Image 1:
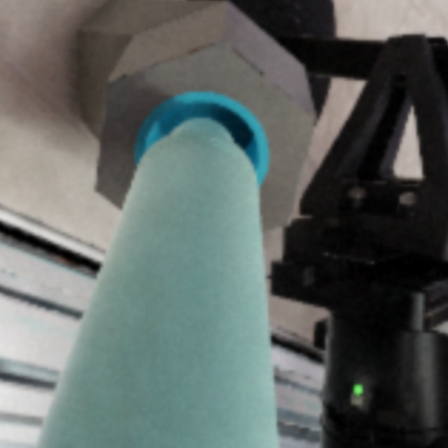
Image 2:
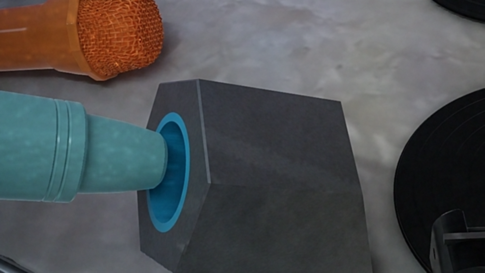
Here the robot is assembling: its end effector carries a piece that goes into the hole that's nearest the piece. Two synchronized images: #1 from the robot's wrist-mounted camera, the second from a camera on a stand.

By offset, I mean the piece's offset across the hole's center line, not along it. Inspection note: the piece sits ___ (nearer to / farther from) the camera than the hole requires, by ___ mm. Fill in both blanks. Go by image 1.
Nearer to, 3.8 mm

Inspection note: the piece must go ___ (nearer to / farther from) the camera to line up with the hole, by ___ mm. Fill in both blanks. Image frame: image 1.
Farther from, 3.8 mm

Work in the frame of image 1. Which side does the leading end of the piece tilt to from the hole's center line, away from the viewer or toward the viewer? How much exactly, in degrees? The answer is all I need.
1 degree away

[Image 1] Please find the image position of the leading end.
(201,146)

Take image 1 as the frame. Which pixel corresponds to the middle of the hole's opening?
(201,156)

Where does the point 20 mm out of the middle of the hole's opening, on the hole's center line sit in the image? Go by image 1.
(196,187)

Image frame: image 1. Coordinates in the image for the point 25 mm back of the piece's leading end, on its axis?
(195,184)

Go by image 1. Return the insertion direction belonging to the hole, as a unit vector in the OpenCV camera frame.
[0.09, -0.45, 0.89]

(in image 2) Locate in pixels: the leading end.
(159,161)

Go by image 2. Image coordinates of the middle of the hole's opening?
(166,171)

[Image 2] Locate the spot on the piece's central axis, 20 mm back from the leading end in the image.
(95,154)

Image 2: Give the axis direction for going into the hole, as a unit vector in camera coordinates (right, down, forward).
[0.89, 0.10, 0.45]

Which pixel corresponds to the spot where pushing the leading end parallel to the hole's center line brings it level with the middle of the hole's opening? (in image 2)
(164,161)

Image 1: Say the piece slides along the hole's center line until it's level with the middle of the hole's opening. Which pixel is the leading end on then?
(201,143)
